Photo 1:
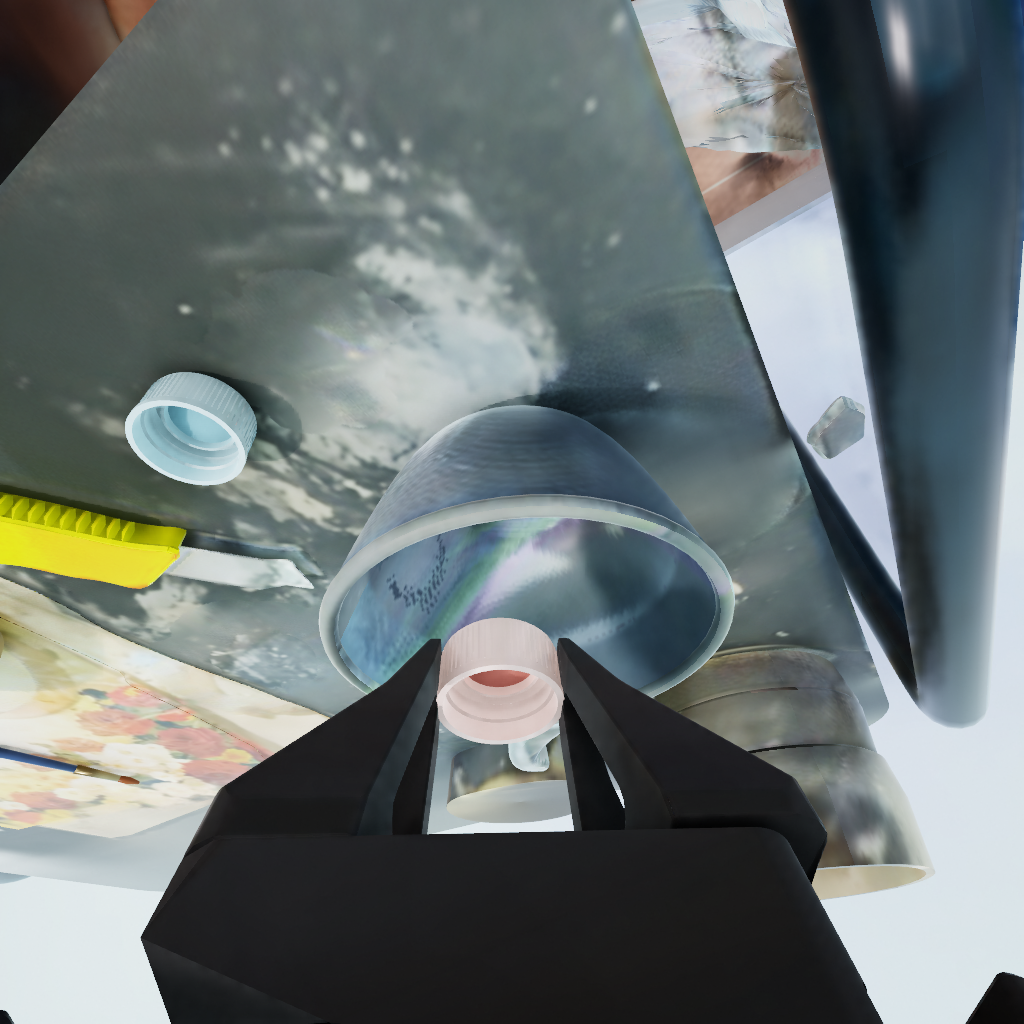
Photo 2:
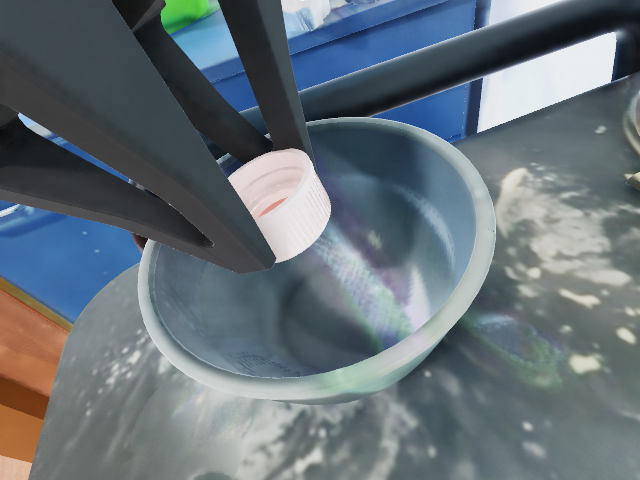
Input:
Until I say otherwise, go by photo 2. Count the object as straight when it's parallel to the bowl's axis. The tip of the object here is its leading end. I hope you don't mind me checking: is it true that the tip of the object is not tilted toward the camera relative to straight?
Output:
No
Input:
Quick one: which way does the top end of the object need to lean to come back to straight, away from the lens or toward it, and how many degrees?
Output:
Toward the lens, 6.3°
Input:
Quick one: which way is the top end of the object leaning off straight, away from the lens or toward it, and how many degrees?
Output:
Away from the lens, 6.3°
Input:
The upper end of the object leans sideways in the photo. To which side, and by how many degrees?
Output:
Left, 9.5°
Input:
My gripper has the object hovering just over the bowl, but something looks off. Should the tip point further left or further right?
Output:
Further left.
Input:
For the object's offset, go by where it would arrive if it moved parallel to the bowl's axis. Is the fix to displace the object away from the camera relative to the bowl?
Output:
Yes
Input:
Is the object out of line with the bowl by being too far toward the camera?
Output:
Yes
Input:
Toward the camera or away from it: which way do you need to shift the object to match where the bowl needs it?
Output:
Away
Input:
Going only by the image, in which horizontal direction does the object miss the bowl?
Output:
Leftward
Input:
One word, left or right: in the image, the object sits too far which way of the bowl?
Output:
left
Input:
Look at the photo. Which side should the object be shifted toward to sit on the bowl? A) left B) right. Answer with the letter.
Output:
B
